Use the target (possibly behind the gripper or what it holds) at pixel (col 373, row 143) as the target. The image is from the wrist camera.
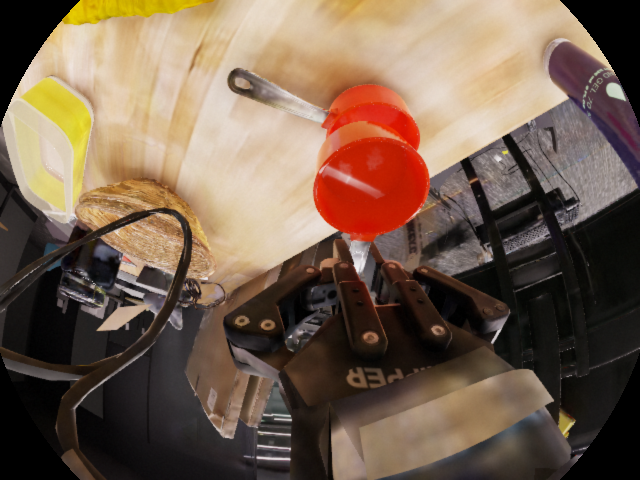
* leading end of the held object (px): (363,165)
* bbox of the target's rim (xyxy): [328, 104, 417, 174]
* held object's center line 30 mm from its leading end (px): (373,191)
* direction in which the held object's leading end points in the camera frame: [-0.02, -0.71, 0.70]
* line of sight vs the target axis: 39°
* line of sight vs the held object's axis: 29°
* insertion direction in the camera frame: [0.04, -0.88, 0.47]
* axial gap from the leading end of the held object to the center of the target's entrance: 34.6 mm
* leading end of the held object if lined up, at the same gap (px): (379,176)
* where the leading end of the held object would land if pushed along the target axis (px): (359,133)

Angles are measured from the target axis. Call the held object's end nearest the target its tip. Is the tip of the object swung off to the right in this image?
No.

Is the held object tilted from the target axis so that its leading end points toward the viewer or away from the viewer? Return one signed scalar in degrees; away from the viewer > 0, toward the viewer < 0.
15

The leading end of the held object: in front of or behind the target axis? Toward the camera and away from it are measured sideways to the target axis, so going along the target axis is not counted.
in front

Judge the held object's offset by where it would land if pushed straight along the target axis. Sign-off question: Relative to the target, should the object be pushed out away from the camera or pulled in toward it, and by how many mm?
Out away from the camera, 11.5 mm

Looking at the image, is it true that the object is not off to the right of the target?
Yes

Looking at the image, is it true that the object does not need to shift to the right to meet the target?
No
